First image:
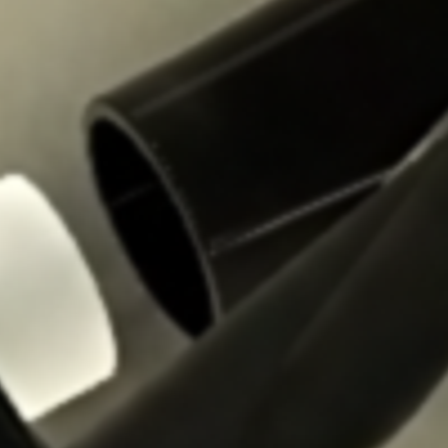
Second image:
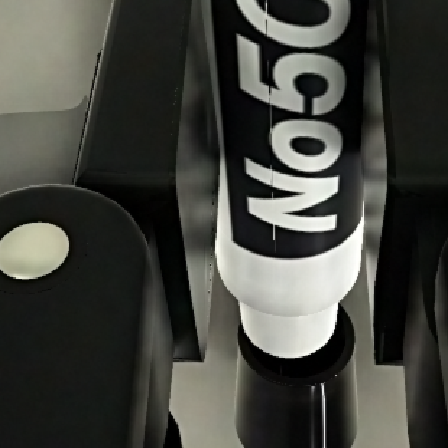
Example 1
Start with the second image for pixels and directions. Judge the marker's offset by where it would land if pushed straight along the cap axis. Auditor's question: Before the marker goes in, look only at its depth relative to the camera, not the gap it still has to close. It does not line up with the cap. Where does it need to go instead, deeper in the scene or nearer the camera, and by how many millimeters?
Deeper in the scene, 1.5 mm

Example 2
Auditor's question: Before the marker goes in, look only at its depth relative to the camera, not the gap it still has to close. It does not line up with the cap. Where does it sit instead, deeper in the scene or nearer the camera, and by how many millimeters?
Nearer the camera, 1.5 mm

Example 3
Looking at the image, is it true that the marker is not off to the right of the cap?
Yes

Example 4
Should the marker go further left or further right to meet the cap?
right

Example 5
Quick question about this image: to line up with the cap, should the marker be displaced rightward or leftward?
It should be displaced rightward.
